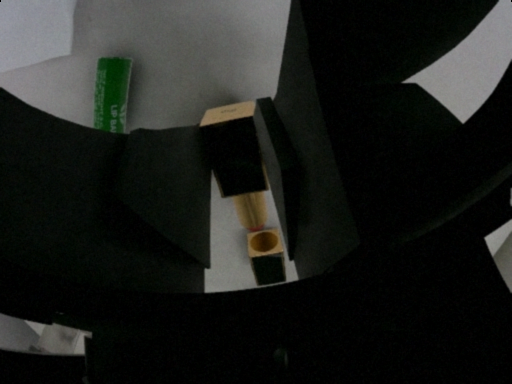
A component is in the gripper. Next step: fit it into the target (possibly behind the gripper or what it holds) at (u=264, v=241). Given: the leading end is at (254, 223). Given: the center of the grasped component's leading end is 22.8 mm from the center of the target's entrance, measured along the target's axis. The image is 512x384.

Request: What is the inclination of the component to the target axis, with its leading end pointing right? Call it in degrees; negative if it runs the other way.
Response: 1

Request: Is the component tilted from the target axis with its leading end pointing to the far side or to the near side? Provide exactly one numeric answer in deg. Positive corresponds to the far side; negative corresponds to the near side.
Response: 6

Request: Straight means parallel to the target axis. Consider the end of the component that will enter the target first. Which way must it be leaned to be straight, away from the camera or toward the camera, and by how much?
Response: Toward the camera, 6°

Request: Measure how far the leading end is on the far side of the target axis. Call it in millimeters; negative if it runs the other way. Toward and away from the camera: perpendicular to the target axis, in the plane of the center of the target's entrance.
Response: -6.4

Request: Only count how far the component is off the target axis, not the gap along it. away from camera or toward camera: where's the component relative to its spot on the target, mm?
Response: toward camera, 6.4 mm

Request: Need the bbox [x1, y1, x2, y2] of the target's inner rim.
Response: [250, 231, 278, 252]

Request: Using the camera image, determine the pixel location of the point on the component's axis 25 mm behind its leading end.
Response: (247, 190)

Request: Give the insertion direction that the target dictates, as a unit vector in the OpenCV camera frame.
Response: [0.16, 0.83, 0.53]

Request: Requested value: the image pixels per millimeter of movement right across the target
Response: 1.5

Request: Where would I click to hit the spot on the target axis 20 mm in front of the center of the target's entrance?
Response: (259, 219)

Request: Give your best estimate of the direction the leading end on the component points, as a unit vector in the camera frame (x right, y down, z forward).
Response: [0.16, 0.77, 0.61]

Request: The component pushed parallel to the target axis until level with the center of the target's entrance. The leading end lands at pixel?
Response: (260, 249)

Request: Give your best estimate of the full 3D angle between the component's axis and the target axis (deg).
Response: 6
